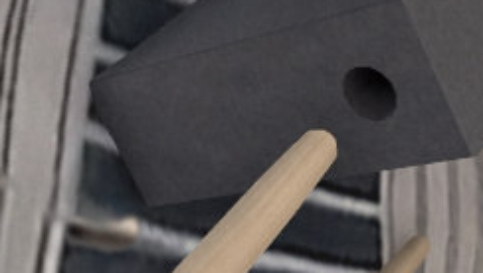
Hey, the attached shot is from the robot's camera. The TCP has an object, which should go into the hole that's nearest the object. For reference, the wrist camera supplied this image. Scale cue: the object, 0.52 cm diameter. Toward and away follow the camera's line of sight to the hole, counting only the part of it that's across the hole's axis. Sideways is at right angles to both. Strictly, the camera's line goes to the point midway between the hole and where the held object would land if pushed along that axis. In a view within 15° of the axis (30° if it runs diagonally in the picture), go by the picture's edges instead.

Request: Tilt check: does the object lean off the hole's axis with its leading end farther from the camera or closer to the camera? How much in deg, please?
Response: 0°

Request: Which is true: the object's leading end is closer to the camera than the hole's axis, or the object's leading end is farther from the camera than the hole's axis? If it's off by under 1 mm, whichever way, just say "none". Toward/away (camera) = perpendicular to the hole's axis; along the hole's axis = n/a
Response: none

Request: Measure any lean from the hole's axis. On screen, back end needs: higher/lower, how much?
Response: Higher, 3°
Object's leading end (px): (324, 141)
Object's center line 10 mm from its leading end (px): (276, 197)
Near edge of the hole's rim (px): (386, 77)
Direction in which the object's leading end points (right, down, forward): [0.52, -0.56, 0.64]
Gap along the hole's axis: 9.2 mm
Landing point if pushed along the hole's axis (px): (368, 98)
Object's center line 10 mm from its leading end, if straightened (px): (271, 192)
